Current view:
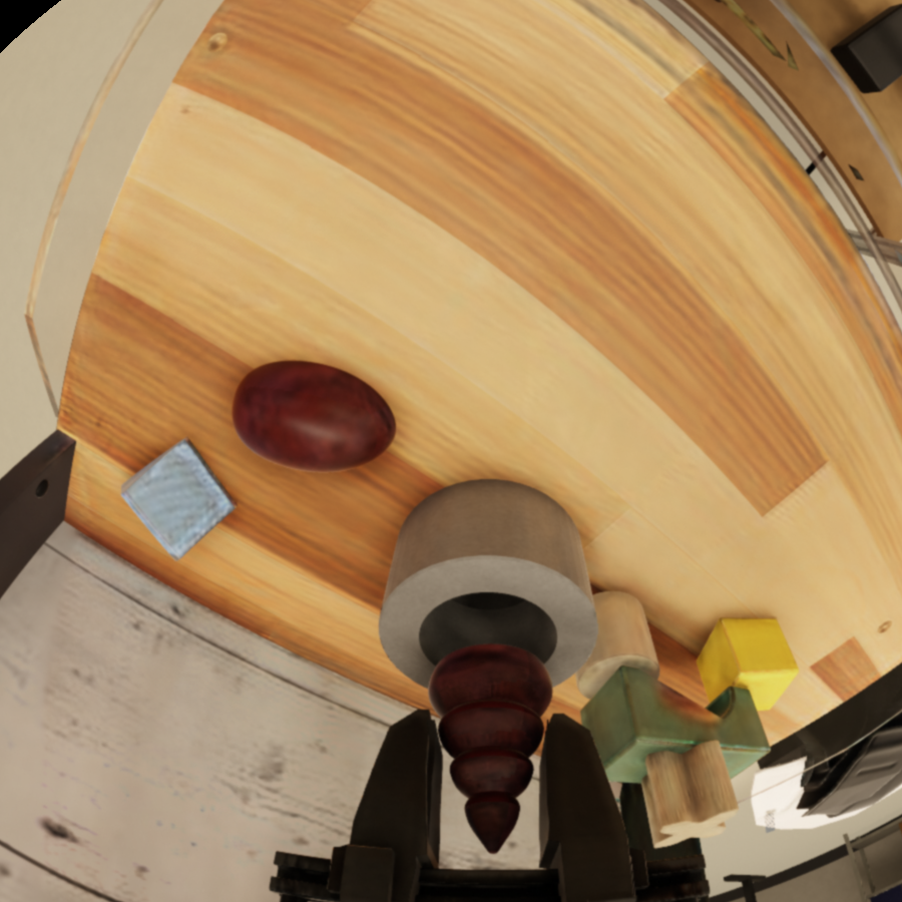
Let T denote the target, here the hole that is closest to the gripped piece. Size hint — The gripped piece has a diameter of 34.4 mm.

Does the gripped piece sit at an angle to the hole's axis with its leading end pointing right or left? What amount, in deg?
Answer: 1° left

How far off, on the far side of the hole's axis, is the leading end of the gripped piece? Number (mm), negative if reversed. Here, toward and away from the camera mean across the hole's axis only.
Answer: 7.3

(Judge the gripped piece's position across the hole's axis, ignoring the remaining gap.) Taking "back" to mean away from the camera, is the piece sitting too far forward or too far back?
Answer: too far back

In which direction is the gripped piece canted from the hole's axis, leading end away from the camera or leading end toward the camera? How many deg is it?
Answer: 4° toward

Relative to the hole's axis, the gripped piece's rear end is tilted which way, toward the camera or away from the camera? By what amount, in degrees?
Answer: 4° away

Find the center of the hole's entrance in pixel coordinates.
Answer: (488, 642)

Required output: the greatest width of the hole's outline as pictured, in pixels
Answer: 138

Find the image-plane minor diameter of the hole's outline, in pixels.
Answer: 90

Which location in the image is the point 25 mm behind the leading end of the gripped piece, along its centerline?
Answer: (491, 750)

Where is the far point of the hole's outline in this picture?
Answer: (488, 682)

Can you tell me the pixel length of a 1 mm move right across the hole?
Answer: 3.6

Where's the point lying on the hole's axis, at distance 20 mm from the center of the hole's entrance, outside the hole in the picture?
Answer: (487, 701)

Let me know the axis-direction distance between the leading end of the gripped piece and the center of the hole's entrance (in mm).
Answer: 4.6

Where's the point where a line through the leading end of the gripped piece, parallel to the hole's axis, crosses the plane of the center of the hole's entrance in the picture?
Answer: (490, 658)
